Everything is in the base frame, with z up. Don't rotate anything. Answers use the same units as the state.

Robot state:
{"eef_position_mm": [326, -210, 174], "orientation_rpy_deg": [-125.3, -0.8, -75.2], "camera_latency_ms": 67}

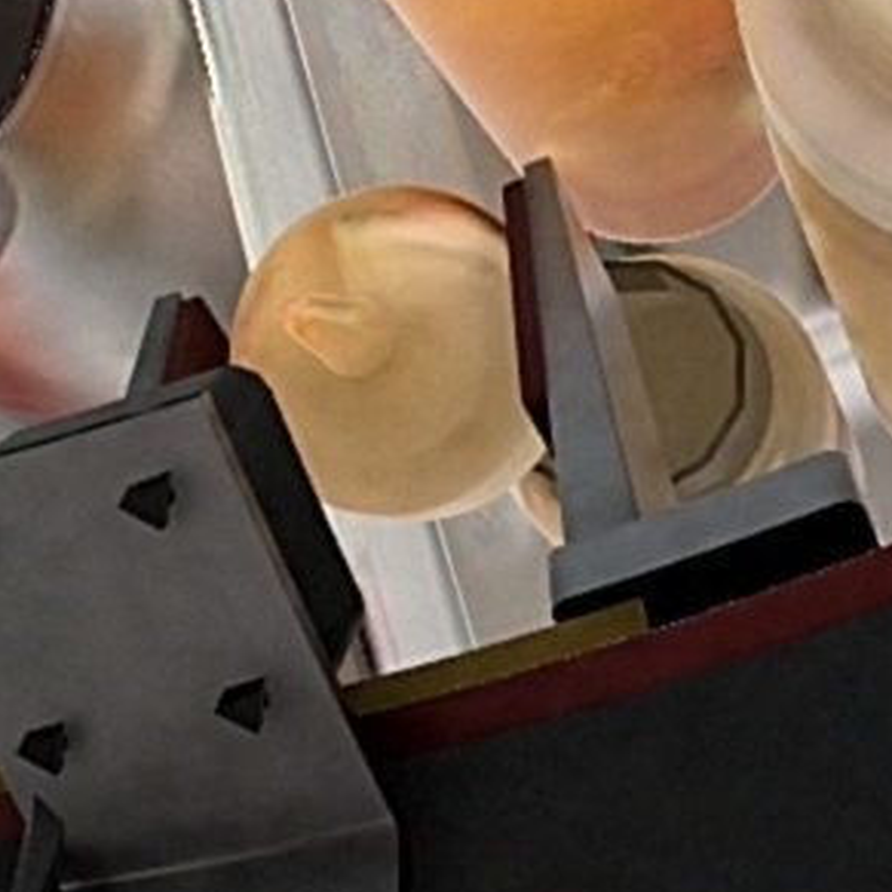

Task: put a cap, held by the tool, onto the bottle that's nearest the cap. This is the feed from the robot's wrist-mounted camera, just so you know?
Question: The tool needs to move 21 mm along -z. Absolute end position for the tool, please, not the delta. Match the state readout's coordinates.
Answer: [326, -210, 153]

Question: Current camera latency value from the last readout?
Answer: 67 ms
